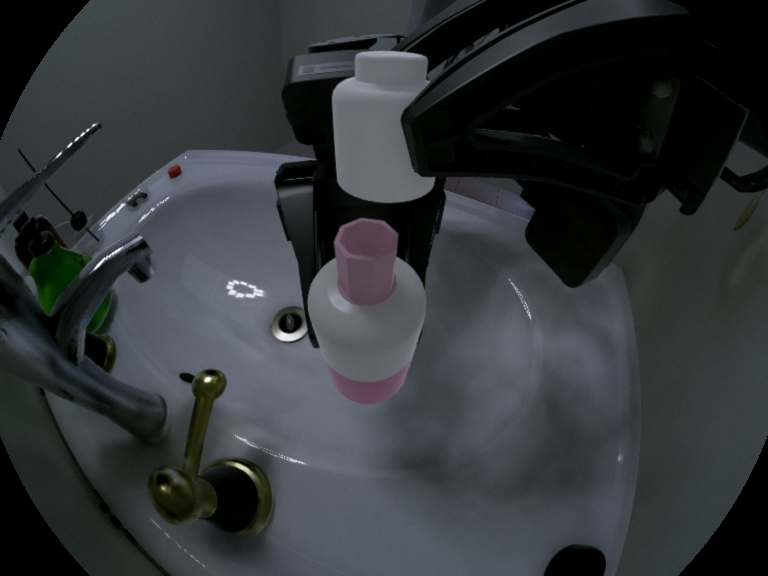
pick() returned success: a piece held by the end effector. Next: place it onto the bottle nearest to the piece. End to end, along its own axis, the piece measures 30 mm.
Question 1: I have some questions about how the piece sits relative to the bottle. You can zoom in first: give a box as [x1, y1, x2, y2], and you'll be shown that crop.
[230, 10, 580, 360]
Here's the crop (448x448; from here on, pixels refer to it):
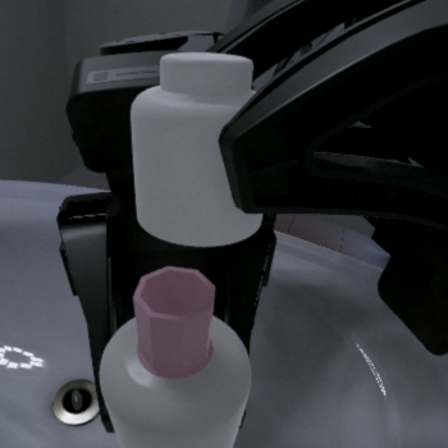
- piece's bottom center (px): (199, 211)
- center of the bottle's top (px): (175, 291)
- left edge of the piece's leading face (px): (137, 211)
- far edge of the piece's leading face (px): (199, 185)
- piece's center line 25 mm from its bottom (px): (205, 81)
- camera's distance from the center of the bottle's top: 8.1 cm
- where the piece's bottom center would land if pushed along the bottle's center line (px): (195, 287)
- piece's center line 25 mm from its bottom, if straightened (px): (207, 81)
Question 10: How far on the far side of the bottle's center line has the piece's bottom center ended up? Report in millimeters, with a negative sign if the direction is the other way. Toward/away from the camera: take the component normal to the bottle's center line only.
+1.4
